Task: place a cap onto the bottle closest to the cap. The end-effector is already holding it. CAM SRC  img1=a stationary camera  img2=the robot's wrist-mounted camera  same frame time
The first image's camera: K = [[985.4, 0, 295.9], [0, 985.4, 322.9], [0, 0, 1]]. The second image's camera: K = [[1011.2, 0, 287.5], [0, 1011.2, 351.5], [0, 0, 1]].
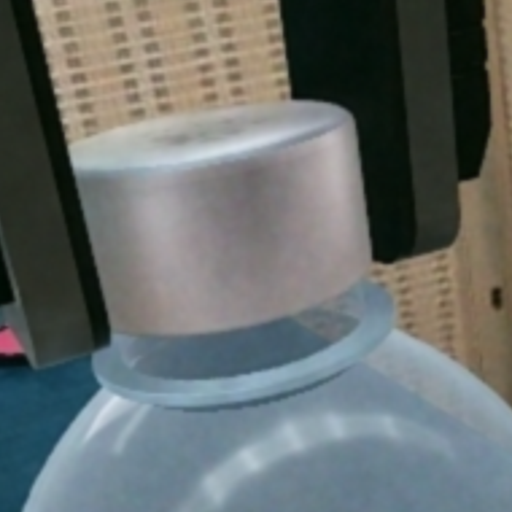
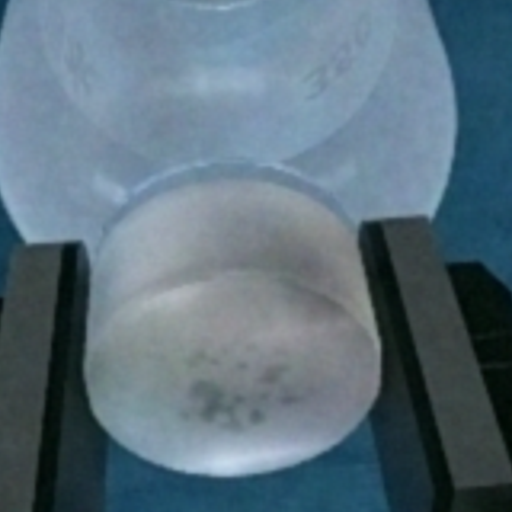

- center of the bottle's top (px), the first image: (242, 324)
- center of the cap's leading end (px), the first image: (224, 278)
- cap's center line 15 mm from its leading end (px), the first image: (197, 131)
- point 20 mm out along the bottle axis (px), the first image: (203, 129)
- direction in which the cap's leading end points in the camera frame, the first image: [0.15, 0.92, 0.36]
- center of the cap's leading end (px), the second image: (228, 288)
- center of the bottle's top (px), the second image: (230, 275)
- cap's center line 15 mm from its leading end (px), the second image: (235, 390)
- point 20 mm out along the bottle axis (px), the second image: (236, 405)
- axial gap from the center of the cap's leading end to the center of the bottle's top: 4.6 mm
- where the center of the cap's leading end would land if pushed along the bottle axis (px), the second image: (227, 261)
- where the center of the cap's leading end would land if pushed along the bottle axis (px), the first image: (233, 319)
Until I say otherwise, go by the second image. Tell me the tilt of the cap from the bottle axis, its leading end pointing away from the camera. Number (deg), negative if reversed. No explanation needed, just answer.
-1
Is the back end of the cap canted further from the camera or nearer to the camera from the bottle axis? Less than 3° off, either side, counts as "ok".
ok
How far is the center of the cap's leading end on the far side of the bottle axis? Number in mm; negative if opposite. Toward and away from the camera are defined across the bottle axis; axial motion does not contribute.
-2.0
